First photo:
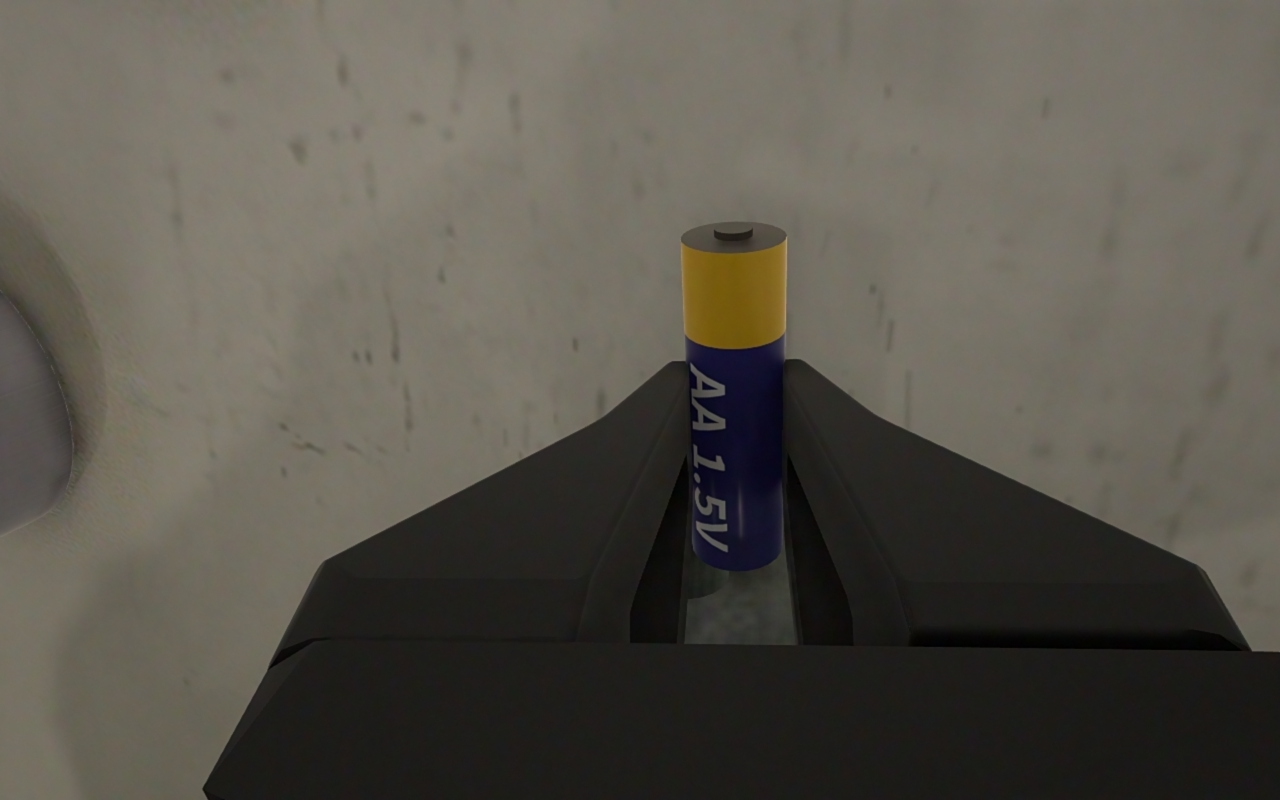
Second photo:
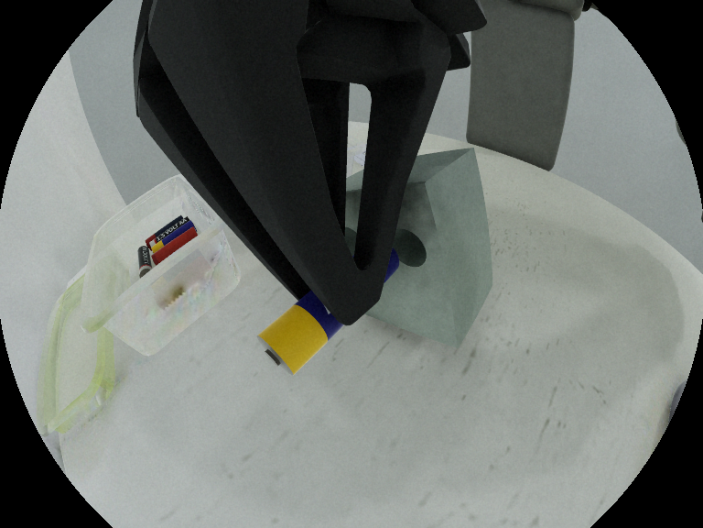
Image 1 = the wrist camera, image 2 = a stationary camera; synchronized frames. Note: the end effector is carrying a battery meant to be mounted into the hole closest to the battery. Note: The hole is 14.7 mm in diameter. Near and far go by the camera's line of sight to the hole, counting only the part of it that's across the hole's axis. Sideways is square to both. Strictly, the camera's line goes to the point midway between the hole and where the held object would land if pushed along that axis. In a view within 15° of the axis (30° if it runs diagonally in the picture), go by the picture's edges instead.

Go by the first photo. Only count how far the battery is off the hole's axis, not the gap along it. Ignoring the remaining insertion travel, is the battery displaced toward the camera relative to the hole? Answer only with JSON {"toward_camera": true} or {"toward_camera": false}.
{"toward_camera": false}
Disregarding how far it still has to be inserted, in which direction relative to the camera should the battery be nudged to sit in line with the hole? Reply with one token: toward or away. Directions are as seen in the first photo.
toward
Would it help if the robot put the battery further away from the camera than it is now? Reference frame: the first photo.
No
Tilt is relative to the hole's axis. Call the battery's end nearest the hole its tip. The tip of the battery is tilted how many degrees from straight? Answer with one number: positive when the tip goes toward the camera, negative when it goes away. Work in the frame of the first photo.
-3°
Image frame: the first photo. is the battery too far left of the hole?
no
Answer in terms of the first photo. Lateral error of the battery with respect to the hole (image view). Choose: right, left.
Right
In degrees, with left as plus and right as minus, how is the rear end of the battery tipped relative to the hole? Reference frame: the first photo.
+5°
